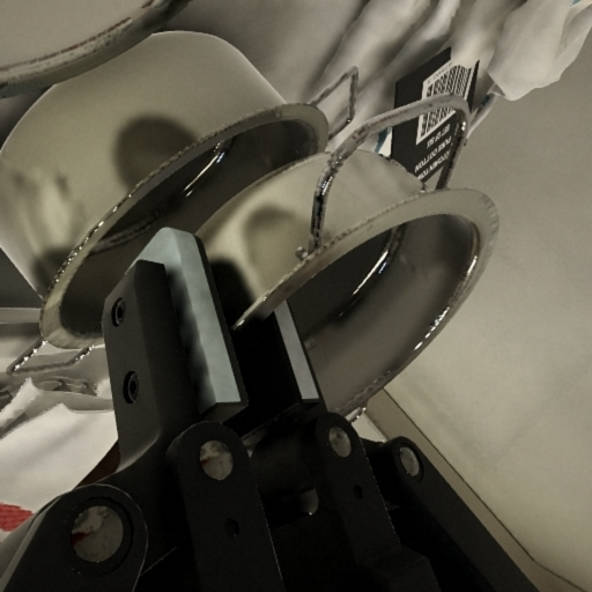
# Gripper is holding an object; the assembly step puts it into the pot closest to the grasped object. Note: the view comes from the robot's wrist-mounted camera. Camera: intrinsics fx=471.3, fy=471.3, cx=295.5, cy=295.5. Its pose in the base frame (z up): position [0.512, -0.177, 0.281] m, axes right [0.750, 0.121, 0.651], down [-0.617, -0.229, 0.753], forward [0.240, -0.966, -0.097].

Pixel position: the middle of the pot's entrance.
(202, 240)

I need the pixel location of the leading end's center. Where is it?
(286, 276)

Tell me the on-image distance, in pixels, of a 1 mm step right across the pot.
3.3

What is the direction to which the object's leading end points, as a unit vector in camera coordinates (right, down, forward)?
[-0.56, -0.68, 0.48]

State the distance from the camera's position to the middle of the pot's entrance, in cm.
14.6 cm

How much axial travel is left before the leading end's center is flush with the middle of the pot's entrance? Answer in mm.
25.4 mm

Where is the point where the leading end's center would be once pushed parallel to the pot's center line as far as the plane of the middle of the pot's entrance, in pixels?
(232, 213)

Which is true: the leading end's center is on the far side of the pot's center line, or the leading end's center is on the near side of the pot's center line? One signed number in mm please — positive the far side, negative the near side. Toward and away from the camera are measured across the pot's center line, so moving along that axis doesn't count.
-1.6

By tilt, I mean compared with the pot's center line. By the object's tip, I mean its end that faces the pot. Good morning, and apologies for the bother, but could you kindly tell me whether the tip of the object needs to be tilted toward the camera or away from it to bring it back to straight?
Toward

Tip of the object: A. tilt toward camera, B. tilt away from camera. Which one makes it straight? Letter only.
A

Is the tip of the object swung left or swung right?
It's swung right.

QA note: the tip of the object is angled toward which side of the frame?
Right

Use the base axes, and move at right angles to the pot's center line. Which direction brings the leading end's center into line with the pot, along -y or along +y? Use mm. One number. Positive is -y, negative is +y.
4.0

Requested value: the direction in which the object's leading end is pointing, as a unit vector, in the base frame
[0.11, -0.38, -0.92]

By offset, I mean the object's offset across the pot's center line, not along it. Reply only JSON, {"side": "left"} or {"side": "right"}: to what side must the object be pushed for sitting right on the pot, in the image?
{"side": "left"}

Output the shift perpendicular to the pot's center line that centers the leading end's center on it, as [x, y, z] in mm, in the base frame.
[-11.4, -4.0, 0.0]

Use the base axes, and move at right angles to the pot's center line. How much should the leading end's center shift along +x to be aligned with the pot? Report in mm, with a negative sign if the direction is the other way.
-11.4

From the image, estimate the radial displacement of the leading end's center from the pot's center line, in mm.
12.1 mm
